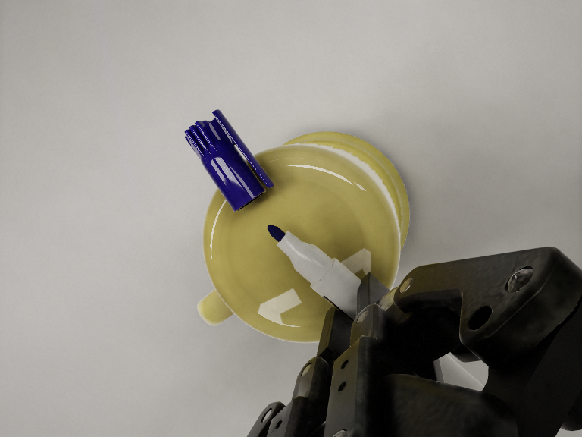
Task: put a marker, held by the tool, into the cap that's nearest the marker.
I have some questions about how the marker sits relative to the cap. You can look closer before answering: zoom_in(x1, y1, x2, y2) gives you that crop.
zoom_in(230, 140, 380, 290)
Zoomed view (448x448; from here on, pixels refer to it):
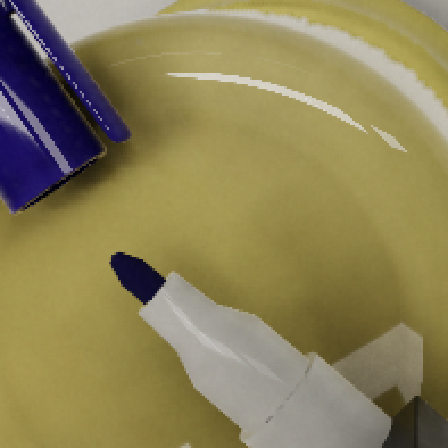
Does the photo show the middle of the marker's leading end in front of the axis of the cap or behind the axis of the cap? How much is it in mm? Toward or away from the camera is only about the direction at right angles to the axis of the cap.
Hard to tell from this view: somewhere between 20 mm in front and 9 mm behind. I'd look again from closer, or from another side.
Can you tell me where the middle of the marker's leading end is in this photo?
(111, 254)
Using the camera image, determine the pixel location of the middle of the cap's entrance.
(60, 183)
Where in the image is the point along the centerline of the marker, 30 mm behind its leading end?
(285, 403)
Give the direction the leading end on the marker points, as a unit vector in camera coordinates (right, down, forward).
[-0.76, -0.65, -0.06]
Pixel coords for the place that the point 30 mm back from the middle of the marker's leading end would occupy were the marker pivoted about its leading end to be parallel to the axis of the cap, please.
(243, 443)
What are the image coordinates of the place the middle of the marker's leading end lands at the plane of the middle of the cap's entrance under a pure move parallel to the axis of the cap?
(59, 180)
